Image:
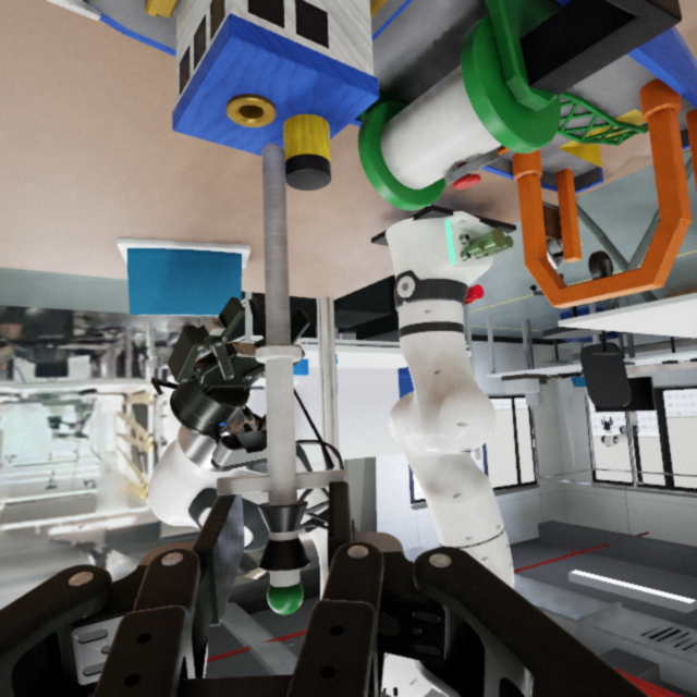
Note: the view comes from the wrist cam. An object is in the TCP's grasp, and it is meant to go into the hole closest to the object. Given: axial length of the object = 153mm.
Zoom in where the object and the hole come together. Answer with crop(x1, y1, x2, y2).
crop(190, 70, 350, 230)
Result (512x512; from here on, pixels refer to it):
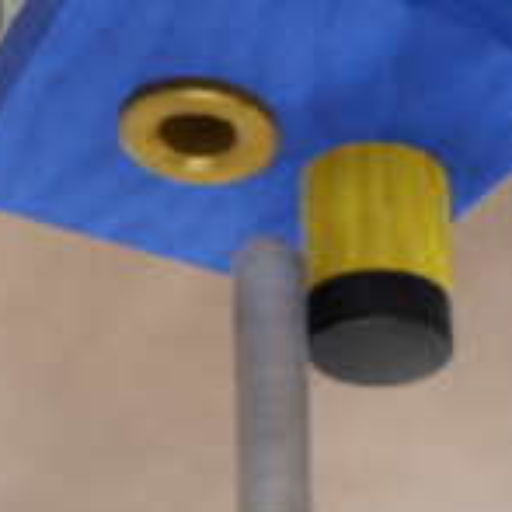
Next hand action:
Swing the object's tail end 2 degrees to the far side, pivoting on its leading end. Shift the object 7.3 mm left and 3.4 mm to the near side. Then guide it straight in.
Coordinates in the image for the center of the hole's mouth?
(197, 142)
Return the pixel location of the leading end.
(267, 246)
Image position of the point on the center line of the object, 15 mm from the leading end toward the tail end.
(271, 373)
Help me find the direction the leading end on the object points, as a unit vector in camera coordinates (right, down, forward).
[-0.05, -0.98, 0.17]
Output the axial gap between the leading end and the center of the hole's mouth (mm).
9.8
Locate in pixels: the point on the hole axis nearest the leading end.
(199, 227)
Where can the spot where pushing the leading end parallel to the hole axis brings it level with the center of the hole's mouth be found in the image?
(265, 164)
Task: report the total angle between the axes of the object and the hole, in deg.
2
